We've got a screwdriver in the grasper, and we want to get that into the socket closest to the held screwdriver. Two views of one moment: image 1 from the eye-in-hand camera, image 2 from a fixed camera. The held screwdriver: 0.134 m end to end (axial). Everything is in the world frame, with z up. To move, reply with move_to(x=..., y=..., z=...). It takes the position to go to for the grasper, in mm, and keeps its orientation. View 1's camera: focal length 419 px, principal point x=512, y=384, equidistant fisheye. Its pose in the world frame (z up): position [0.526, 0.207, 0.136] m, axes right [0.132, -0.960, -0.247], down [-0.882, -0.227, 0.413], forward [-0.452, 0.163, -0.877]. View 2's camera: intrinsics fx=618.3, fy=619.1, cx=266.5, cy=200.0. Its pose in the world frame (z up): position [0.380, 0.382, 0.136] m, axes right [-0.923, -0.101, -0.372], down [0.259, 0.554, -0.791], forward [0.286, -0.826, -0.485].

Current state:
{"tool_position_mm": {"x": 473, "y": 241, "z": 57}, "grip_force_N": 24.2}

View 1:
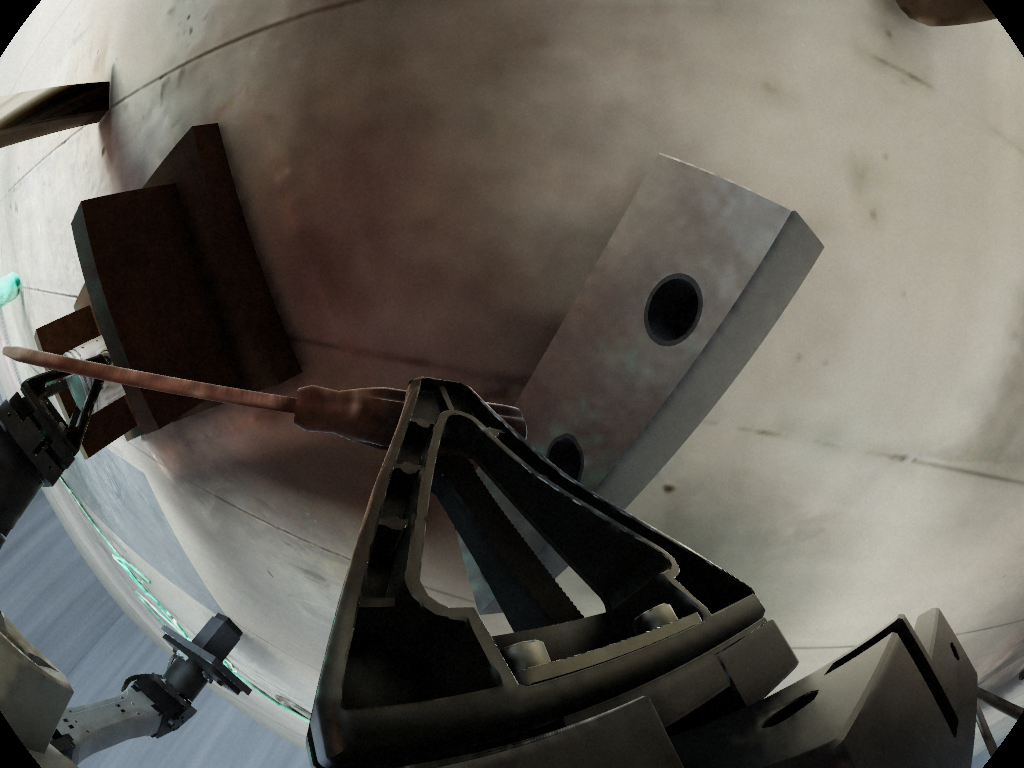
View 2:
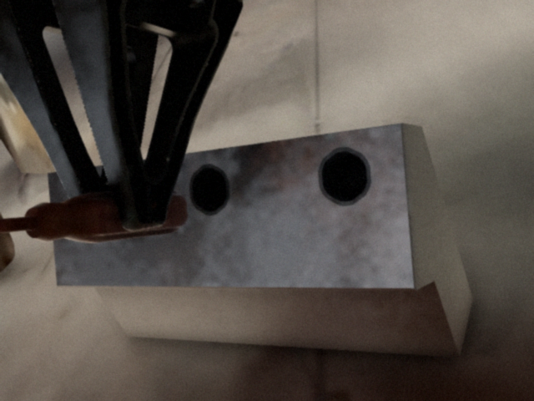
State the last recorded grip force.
24.2 N
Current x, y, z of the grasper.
{"x": 473, "y": 241, "z": 57}
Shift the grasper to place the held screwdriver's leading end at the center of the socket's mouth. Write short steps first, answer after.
Now at {"x": 473, "y": 241, "z": 57}
Move by {"x": -8, "y": -13, "z": -3}
x: 473 - 8 = 465
y: 241 - 13 = 228
z: 57 - 3 = 54
So: move_to(x=465, y=228, z=54)
